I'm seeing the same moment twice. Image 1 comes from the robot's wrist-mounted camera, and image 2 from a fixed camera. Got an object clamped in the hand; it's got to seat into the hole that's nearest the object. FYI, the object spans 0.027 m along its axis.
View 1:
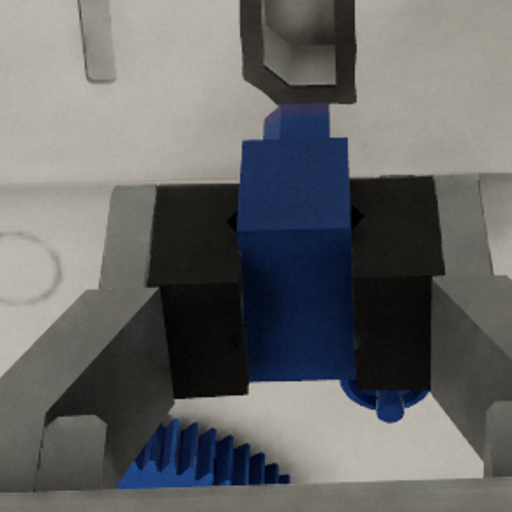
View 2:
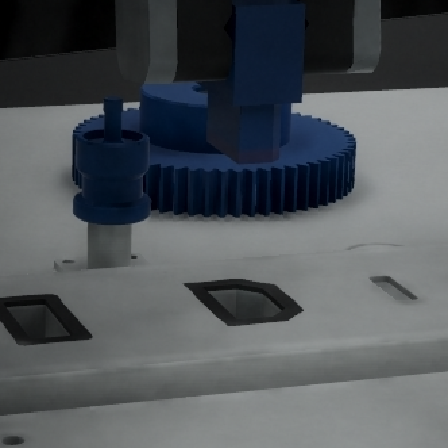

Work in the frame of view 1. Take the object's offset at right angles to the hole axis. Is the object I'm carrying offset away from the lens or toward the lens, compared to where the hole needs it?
It's offset away from the lens.
